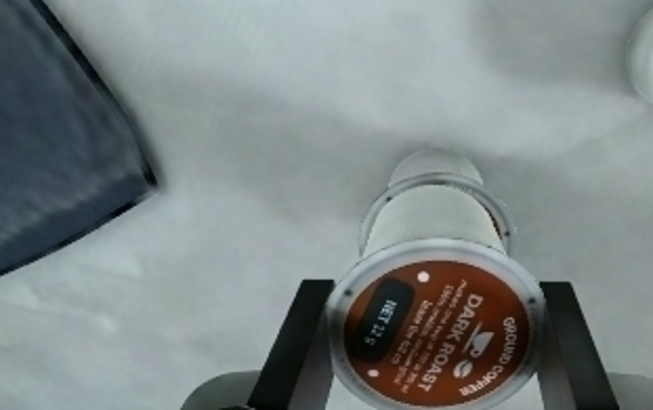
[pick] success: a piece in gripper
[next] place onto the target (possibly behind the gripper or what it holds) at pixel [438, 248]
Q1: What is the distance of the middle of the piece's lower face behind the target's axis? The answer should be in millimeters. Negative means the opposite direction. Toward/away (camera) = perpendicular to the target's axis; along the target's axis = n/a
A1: -6.0

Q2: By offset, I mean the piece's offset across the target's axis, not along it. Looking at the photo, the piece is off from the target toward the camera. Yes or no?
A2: Yes
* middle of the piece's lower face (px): [433, 240]
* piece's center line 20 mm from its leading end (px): [434, 276]
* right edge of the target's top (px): [506, 246]
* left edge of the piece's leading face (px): [371, 242]
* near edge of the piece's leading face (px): [431, 183]
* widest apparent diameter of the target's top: 137 px
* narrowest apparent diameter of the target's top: 118 px
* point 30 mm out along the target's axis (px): [440, 306]
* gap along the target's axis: 5.2 mm
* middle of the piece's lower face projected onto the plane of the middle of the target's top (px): [433, 231]
